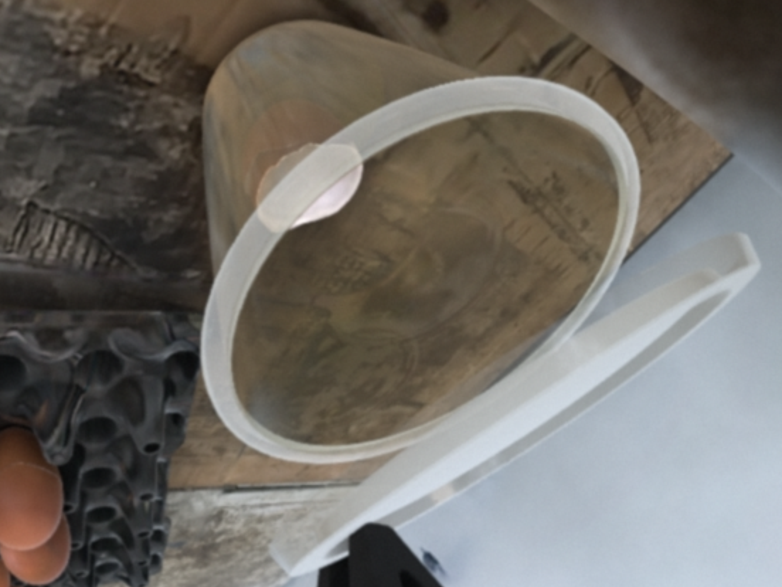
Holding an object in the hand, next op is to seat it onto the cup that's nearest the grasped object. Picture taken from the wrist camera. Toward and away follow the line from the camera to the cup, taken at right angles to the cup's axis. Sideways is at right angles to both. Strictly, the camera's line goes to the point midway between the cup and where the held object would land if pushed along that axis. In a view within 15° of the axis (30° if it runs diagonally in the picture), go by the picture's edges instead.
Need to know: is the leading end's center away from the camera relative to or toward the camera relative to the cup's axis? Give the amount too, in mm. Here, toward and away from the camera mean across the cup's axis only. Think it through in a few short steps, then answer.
Leading end at [522, 414], cup at [457, 321]
Gap along the axis ≈ 24.6 mm
Pushed straight on, it lands at [461, 331]
Its miss has a component of 10.1 px away from the camera
Scale that way ≈ 2.26 px/mm
Offset = 10.1 / 2.26 = 4.5 mm
Final answer: Away, 4.5 mm
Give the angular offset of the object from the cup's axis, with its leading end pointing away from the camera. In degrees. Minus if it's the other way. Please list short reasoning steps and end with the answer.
If it were straight, the object would be seen about 72° from end-on
It's seen about 84° from end-on
Its back end leans 84 - 72 = 12° away from the camera, so its leading end points toward the camera
Final answer: -12
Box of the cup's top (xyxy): [206, 87, 642, 465]
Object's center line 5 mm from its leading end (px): [535, 435]
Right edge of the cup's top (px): [643, 188]
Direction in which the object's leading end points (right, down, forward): [-0.52, -0.82, 0.22]
